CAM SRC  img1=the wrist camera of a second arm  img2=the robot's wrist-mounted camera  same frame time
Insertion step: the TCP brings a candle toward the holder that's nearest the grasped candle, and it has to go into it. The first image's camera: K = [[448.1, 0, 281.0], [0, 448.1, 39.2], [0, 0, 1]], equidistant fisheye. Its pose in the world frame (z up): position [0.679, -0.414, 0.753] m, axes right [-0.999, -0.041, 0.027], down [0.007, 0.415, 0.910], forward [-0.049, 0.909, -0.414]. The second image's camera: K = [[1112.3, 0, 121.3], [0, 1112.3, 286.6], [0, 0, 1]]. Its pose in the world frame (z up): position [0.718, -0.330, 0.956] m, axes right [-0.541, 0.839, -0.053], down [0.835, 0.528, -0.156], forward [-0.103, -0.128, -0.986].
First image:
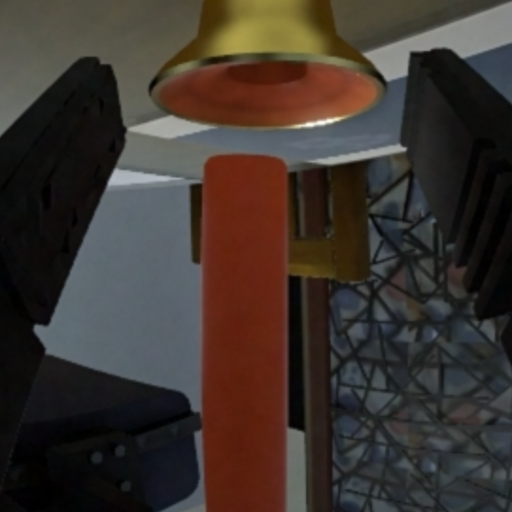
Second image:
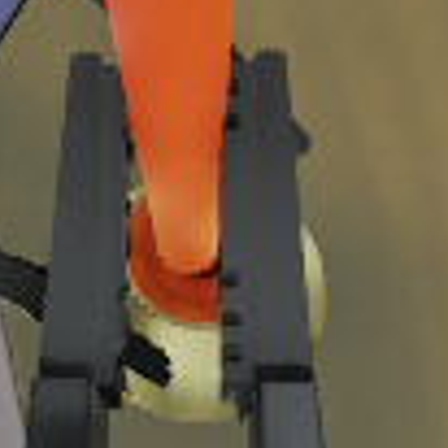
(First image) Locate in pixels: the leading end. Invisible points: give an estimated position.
(245, 160)
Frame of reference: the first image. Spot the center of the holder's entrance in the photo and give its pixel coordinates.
(268, 103)
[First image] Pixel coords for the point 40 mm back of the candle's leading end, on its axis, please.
(244, 434)
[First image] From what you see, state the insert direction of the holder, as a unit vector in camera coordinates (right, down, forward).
[-0.03, -0.91, 0.41]
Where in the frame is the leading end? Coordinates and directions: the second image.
(188, 245)
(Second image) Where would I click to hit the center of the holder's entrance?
(203, 244)
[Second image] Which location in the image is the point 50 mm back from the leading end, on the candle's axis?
(183, 187)
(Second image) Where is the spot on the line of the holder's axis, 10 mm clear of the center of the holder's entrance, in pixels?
(204, 234)
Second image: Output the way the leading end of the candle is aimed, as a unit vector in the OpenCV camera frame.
[0.07, 0.14, 0.99]
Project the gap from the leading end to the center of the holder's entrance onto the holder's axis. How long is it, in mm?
8.7 mm
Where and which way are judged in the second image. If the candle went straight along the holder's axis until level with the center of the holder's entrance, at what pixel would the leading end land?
(187, 253)
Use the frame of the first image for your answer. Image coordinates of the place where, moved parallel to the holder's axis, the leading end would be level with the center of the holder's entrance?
(245, 100)
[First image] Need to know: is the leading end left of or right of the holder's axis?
Left
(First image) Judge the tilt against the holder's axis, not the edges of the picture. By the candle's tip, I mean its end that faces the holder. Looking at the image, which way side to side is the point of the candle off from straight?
Right
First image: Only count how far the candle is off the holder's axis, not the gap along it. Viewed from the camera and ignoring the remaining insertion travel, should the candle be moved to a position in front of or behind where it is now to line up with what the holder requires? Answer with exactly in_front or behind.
behind
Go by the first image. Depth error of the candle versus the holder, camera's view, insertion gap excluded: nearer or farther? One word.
nearer
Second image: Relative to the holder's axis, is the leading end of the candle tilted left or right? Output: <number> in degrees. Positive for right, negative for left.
+1
